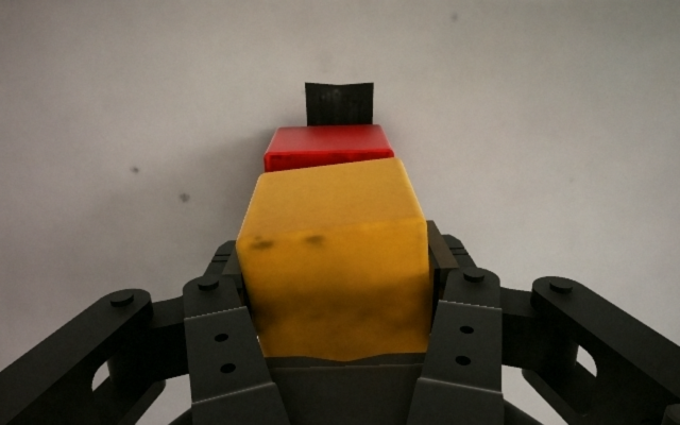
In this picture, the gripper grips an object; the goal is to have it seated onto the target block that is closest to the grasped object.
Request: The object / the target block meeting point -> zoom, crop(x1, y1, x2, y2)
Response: crop(200, 90, 450, 340)
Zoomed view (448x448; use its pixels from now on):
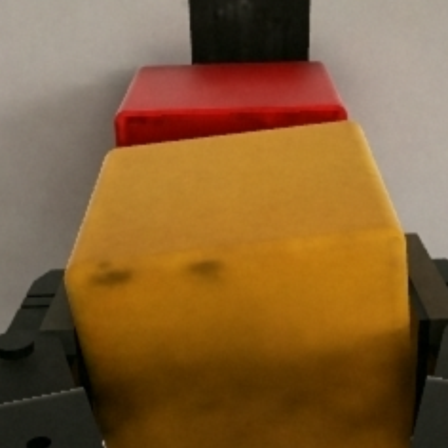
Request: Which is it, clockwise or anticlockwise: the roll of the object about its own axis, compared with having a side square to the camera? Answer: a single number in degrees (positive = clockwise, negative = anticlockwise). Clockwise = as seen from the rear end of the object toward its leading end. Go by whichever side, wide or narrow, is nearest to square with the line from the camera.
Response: -5
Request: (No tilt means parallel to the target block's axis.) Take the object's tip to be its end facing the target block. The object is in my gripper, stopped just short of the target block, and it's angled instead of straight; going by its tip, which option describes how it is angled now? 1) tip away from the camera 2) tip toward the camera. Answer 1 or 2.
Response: 2
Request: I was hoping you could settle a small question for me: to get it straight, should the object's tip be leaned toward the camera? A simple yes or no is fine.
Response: No
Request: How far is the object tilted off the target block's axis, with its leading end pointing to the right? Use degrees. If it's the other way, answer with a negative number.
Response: 0
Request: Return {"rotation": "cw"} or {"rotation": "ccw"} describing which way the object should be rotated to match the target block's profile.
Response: {"rotation": "cw"}
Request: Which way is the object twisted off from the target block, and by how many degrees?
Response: Counterclockwise, 5°
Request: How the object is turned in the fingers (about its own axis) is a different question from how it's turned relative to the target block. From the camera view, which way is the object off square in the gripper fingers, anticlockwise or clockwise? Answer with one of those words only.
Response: anticlockwise
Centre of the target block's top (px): (234, 223)
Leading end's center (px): (246, 244)
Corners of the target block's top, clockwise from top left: (112, 115), (347, 108), (344, 321), (131, 327)
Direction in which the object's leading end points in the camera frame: [-0.02, -0.44, 0.90]
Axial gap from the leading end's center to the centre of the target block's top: 10.6 mm
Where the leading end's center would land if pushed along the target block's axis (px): (246, 223)
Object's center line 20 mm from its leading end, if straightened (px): (248, 290)
